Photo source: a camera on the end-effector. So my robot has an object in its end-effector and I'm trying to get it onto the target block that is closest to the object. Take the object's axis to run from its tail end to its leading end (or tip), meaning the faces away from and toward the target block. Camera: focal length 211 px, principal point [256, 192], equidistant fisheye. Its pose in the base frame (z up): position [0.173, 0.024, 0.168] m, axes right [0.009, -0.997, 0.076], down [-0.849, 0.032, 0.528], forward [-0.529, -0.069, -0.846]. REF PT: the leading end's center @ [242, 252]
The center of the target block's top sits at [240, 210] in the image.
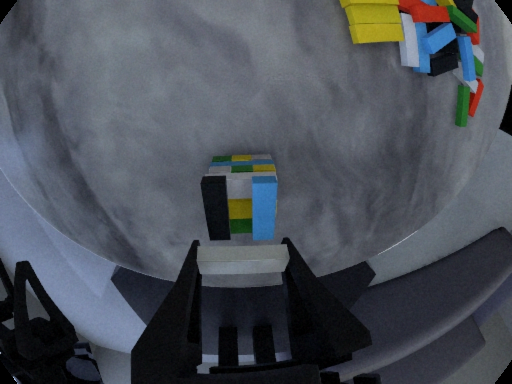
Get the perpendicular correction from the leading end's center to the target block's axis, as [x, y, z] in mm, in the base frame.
[-0.3, 0.3, 0.0]

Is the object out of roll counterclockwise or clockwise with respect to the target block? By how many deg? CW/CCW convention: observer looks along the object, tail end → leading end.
3.8° clockwise

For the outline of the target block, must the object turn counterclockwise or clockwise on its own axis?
Counterclockwise

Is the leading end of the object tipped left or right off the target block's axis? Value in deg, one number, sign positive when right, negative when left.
-1.7

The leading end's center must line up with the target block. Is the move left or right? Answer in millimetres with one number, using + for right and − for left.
-0.2

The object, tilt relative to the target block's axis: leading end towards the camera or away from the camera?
Towards

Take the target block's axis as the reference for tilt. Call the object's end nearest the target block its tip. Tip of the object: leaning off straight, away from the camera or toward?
Toward

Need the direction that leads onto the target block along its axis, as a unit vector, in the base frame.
[0.00, 0.00, -1.00]
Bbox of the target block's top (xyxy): [228, 201, 252, 219]
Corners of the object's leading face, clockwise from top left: [197, 245], [286, 243], [281, 257], [200, 260]
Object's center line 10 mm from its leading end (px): [243, 267]
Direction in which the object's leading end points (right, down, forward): [-0.10, -0.67, 0.74]
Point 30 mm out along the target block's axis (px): [241, 238]
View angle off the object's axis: 58.5°
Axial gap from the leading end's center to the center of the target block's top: 42.3 mm
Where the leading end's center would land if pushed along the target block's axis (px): [240, 210]
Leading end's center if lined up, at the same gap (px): [241, 253]
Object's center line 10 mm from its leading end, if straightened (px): [242, 266]
